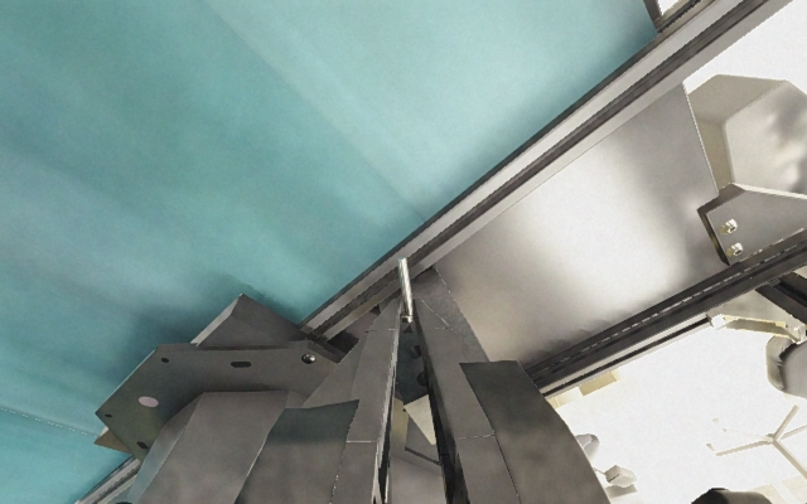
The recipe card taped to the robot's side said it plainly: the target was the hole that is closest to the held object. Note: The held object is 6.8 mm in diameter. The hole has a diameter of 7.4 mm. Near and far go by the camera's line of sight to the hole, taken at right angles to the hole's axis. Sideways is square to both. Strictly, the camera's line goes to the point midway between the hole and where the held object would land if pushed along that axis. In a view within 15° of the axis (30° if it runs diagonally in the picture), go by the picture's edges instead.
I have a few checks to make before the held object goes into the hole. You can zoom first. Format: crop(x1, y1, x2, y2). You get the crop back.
crop(360, 240, 500, 380)
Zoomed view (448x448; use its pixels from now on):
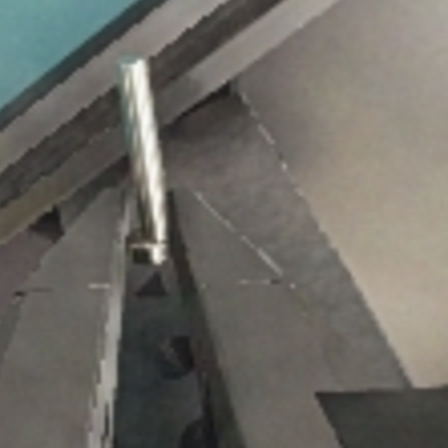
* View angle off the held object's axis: 63.5°
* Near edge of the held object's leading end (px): [159, 264]
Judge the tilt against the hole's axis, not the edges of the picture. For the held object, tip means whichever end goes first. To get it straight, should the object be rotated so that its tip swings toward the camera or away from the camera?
Away from the camera
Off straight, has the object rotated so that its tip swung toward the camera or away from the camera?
Toward the camera
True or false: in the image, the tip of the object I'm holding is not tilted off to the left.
False
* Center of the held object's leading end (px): [151, 254]
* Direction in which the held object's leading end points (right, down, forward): [0.14, 0.96, 0.25]
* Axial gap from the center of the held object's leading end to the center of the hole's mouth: 21.8 mm
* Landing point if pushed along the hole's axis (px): [203, 346]
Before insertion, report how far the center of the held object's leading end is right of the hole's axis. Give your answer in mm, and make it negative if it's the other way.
4.3
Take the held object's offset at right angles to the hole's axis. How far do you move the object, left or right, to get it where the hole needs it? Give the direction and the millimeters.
4.3 mm left
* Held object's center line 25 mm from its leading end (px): [124, 83]
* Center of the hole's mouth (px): [176, 357]
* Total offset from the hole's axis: 4.4 mm
